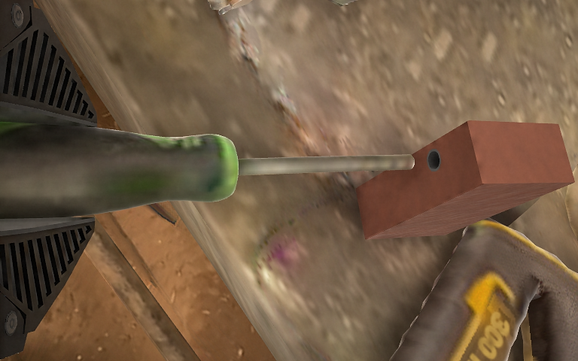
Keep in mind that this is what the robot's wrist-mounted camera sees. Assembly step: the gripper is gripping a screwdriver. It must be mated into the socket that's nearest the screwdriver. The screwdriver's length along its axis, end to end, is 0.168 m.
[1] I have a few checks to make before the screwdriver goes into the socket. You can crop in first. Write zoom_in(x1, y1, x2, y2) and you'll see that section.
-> zoom_in(350, 90, 470, 210)
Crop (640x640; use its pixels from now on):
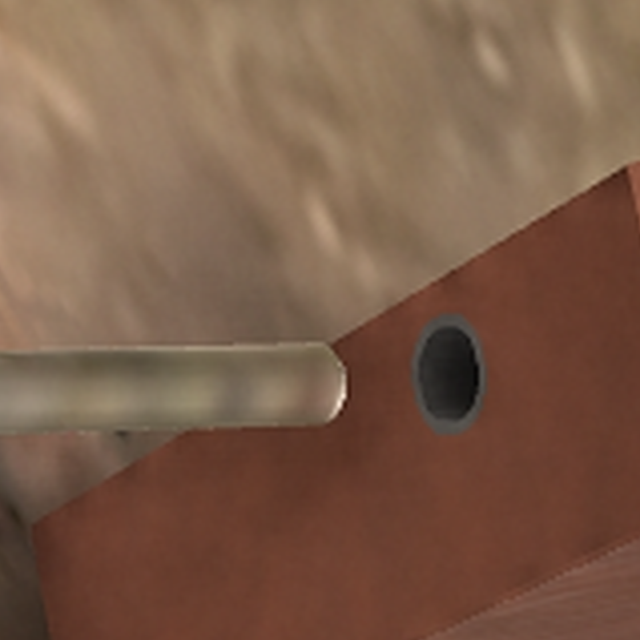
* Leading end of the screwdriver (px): (329, 384)
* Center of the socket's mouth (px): (448, 374)
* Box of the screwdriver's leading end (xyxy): [307, 343, 352, 425]
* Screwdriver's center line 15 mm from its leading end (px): (139, 384)
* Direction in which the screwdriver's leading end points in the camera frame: [0.92, -0.01, 0.39]
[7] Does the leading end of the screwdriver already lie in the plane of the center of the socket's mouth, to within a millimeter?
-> No
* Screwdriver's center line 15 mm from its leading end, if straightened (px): (148, 383)
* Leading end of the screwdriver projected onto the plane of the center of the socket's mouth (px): (391, 384)
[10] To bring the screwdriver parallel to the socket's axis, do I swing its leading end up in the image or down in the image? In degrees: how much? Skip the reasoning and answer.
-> 0°
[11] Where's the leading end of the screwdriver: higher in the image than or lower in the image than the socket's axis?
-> Lower
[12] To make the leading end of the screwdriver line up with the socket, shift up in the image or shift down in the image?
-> Up
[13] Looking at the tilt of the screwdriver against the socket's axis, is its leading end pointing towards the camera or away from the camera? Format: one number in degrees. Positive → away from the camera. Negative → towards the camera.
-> -4
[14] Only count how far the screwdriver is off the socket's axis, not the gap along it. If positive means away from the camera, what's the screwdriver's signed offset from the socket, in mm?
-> +6.1 mm
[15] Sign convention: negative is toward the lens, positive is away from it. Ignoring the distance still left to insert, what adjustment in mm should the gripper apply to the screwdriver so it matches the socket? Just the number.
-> -6.1
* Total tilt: 4°
